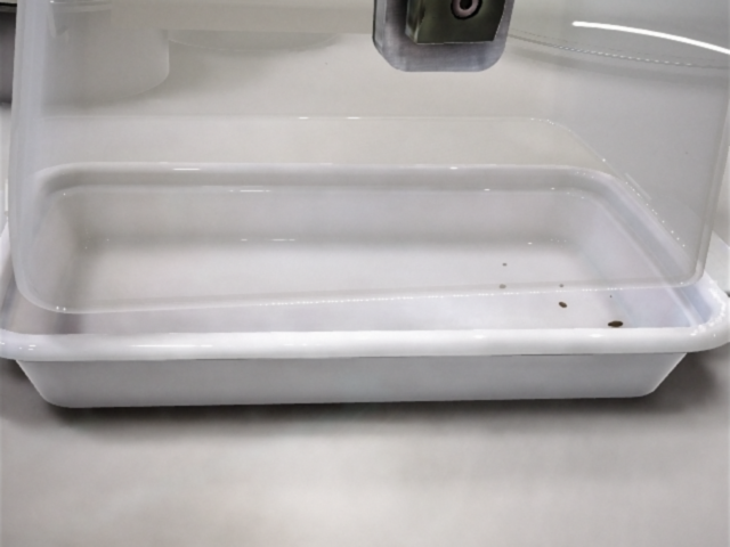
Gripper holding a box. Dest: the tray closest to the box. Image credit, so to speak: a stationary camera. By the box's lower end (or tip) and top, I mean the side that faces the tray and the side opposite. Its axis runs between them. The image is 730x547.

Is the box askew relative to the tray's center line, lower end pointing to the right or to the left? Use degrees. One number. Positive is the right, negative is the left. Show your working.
Lower end at (347, 196)
30 mm back along its center line: (363, 72)
If it were straight, that would be at (353, 67)
The difference has a component of 10.3 px to the right
At about 4.66 px/mm, that's 10.3 / 4.66 = 2.2 mm
Its top leans asin(2.2 / 30) = 4° that way, so its lower end points to the left
Final answer: -4
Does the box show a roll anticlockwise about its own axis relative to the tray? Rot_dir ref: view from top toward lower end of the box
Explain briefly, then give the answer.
Across its lower end, its midline runs from (4, 202) to (639, 191)
Matched to the tray, that would run from (9, 176) to (658, 215)
So it's rolled about 9° anticlockwise
Final answer: Yes
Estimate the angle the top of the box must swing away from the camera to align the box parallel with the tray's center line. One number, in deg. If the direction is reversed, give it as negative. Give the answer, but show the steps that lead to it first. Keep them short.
If it were straight, the box would be seen about 68° from end-on
It's seen about 63° from end-on
Its top leans 68 - 63 = 5° nearer to the camera, so its lower end points further from the camera
Final answer: 5
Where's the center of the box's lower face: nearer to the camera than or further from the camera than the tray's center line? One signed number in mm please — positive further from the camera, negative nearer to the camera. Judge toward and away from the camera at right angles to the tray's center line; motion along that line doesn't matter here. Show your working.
Lower end at (347, 196), tray at (348, 236)
Gap along the axis ≈ 9.5 mm
Pushed straight on, it lands at (346, 234)
Its miss has a component of 1.3 px further from the camera
Scale that way ≈ 1.74 px/mm
Offset = 1.3 / 1.74 = 0.7 mm
Final answer: 0.7
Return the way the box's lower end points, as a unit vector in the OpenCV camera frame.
[-0.12, 0.85, 0.52]
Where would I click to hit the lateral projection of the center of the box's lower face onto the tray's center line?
(349, 197)
